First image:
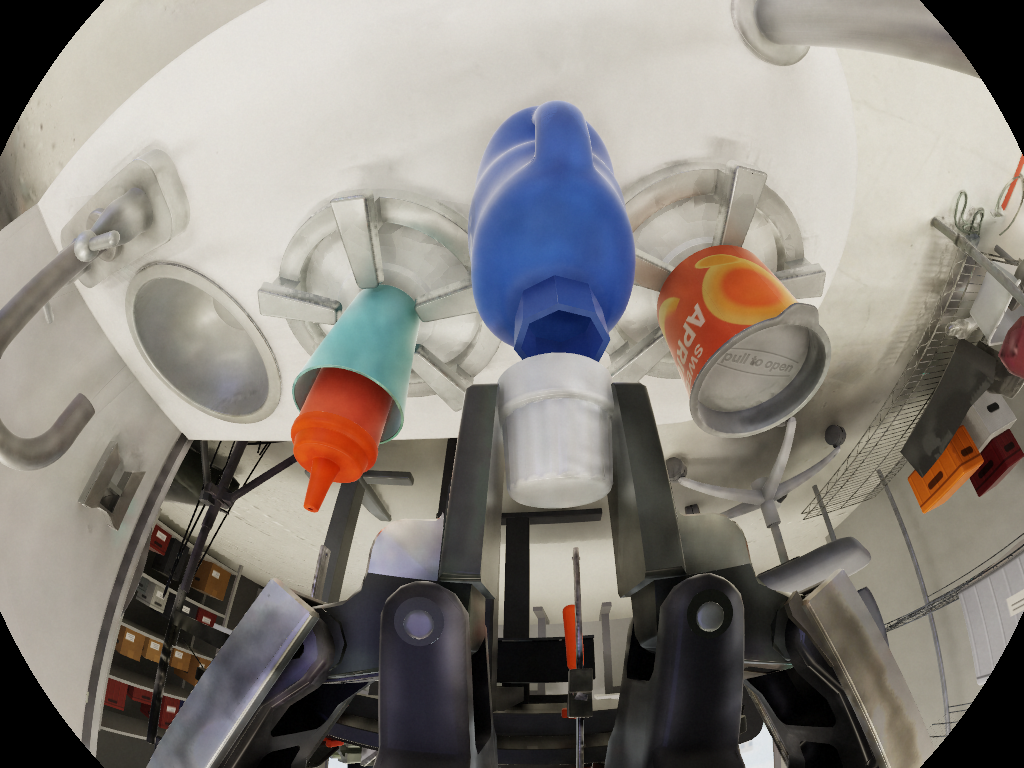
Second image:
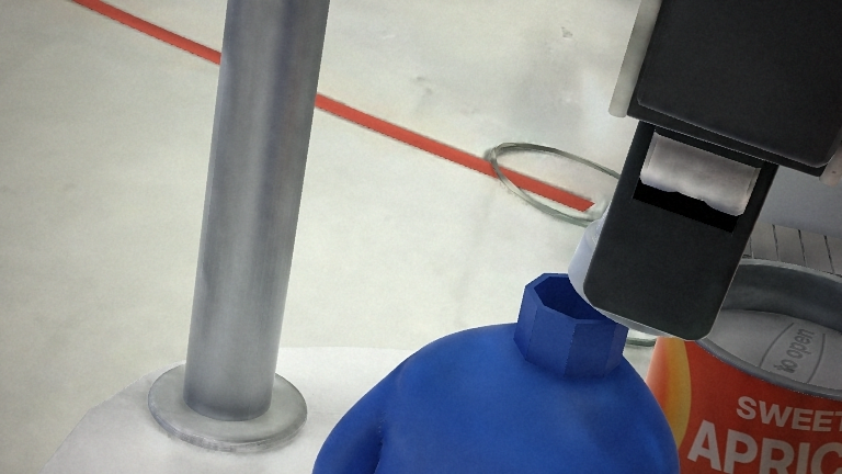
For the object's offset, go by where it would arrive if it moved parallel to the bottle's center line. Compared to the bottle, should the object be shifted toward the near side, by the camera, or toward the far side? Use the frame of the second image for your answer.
Toward the far side, 2.0 mm.
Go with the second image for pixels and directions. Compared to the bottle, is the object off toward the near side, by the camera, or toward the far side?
Toward the near side, 2.0 mm.
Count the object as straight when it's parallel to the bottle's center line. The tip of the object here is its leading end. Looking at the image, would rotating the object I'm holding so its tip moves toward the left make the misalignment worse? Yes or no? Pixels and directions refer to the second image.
Yes
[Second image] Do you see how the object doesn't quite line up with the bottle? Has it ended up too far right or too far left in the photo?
It's ended up too far right.
